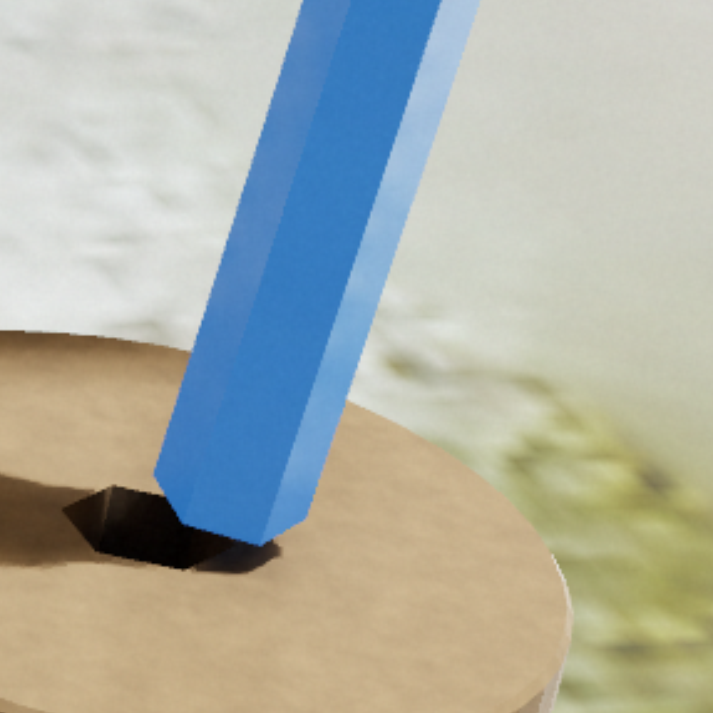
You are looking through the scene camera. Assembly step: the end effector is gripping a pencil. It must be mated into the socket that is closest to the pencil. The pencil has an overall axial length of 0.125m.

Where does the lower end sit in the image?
(229, 497)
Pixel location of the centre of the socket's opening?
(148, 527)
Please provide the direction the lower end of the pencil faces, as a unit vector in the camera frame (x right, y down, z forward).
[-0.22, 0.75, 0.62]
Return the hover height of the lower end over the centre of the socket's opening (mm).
3 mm
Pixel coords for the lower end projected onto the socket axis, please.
(157, 485)
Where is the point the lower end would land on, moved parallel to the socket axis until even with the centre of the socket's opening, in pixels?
(220, 539)
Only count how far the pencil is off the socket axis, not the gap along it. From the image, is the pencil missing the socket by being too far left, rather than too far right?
No
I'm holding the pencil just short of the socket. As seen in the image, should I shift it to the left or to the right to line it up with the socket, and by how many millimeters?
To the left, 4 mm
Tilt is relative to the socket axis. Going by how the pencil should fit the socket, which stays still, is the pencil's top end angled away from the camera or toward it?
The top end is angled 7 degrees toward the camera.
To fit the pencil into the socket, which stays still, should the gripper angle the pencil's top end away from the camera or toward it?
Angle the top end 7 degrees away from the camera.
